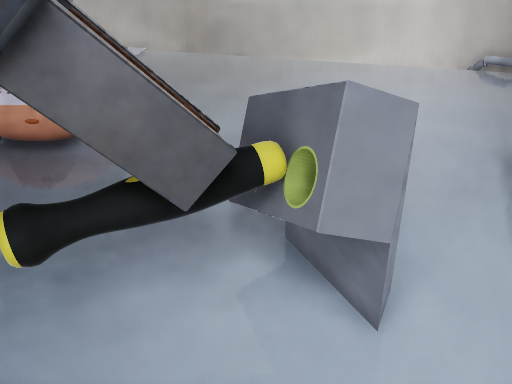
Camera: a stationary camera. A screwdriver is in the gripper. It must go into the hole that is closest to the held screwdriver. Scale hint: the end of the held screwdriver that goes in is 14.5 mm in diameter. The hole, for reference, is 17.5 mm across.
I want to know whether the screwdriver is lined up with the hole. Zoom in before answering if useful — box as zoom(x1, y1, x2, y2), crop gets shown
zoom(220, 60, 380, 220)
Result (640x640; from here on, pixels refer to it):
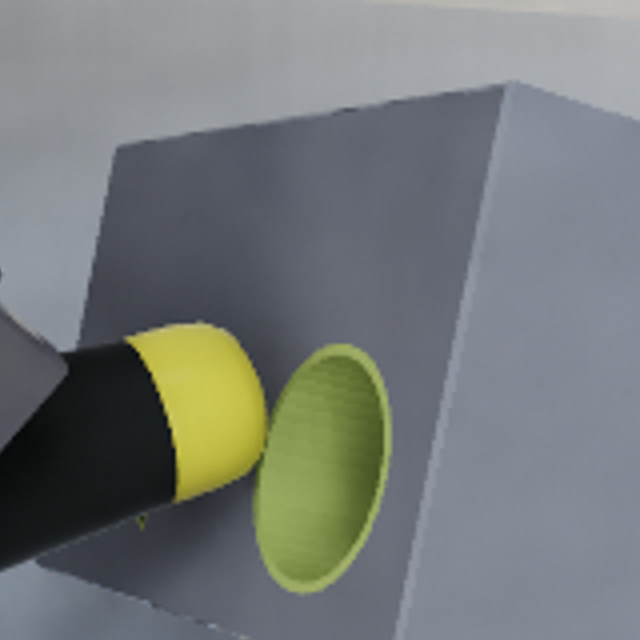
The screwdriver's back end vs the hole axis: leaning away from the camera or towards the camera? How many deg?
6° away
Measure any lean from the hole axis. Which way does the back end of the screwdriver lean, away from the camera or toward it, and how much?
Away from the camera, 6 degrees.
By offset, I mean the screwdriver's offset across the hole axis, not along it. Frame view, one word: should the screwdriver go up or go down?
down
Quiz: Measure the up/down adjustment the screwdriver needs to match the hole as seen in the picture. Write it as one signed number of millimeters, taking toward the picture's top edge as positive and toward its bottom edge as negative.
-4.8 mm
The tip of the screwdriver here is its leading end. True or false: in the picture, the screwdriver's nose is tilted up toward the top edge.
True
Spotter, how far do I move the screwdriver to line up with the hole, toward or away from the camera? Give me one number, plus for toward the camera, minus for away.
+10.2 mm
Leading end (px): (249, 390)
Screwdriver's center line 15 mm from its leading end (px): (76, 443)
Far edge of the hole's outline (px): (264, 455)
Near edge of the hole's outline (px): (379, 483)
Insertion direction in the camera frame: [0.89, 0.16, 0.44]
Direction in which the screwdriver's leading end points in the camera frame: [0.92, -0.29, 0.27]
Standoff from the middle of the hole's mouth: 1.7 mm
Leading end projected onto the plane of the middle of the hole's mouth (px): (268, 394)
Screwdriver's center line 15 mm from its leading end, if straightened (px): (81, 353)
